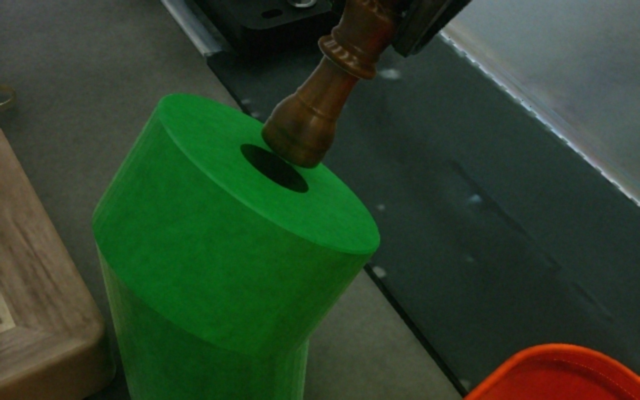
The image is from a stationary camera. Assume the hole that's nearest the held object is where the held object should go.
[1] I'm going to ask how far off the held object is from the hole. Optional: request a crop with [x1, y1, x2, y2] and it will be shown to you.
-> [230, 0, 490, 260]
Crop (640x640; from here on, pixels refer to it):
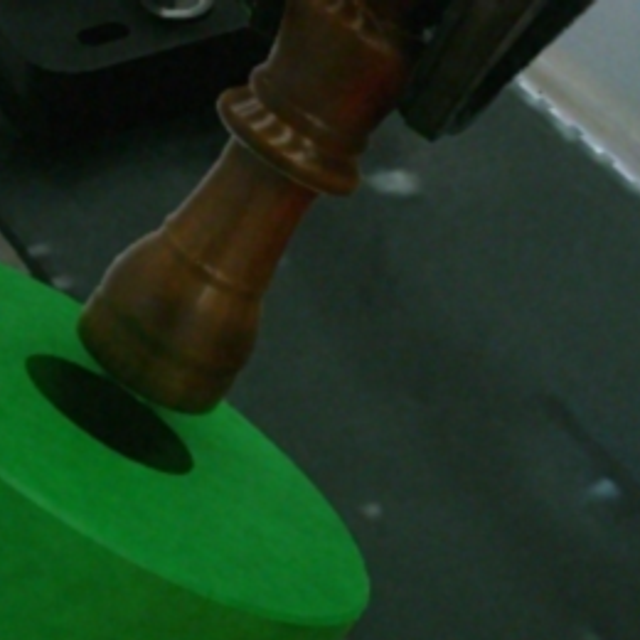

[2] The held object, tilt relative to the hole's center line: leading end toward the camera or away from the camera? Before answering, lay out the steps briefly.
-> If it were straight, the held object would be seen about 75° from end-on
It's seen about 69° from end-on
Its back end leans 75 - 69 = 6° toward the camera, so its leading end points away from the camera
Answer: away

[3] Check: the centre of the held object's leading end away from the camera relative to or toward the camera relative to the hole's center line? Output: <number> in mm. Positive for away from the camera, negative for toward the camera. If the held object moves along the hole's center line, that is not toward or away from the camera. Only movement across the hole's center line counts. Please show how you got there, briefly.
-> Leading end at (145, 365), hole at (110, 413)
Gap along the axis ≈ 5.1 mm
Pushed straight in, it lands at (120, 402)
Its miss has a component of 14.1 px away from the camera
Scale that way ≈ 2.6 px/mm
Offset = 14.1 / 2.6 = 5.4 mm
Answer: 5.4
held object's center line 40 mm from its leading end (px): (345, 57)
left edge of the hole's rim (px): (27, 357)
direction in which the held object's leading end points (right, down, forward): [-0.52, 0.76, 0.39]
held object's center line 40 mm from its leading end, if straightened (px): (354, 56)
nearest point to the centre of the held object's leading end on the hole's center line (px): (136, 375)
